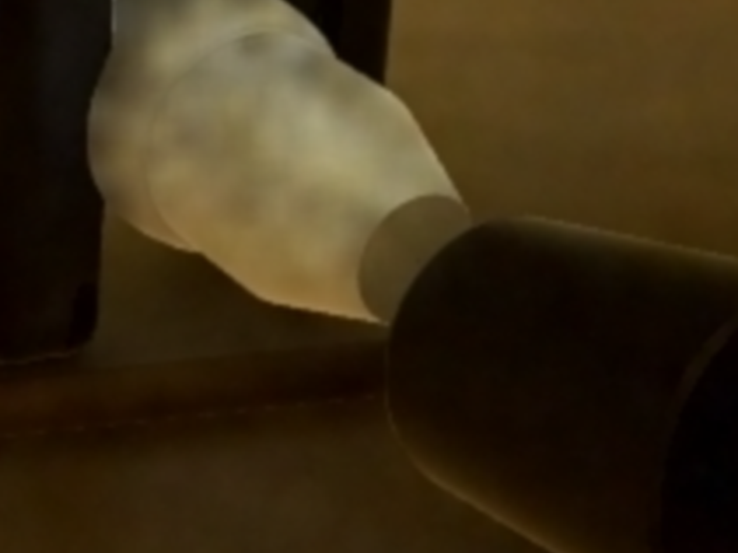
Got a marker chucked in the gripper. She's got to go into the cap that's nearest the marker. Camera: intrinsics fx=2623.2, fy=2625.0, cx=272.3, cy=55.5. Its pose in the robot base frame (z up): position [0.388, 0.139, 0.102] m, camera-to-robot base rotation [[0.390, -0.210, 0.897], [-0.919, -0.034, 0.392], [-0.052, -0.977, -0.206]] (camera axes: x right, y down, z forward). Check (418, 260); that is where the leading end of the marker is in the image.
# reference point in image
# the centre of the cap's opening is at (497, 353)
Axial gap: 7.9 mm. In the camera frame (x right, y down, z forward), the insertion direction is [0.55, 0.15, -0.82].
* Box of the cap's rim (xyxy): [387, 219, 602, 486]
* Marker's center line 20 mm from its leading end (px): (238, 134)
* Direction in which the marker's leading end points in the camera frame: [0.51, 0.33, -0.79]
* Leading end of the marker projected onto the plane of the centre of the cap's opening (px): (505, 291)
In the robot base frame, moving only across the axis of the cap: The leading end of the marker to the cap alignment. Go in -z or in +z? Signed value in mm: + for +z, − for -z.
-3.4
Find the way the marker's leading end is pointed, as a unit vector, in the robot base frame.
[-0.58, -0.79, -0.19]
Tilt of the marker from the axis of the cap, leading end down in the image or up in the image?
Down
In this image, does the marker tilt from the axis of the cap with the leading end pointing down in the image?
Yes
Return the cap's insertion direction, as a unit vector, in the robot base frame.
[-0.55, -0.83, 0.00]
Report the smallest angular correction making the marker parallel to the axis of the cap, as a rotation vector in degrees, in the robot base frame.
[-9, 6, 2]
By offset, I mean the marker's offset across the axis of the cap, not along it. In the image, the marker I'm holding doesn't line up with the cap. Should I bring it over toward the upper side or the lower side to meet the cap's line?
lower
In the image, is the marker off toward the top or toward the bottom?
Top
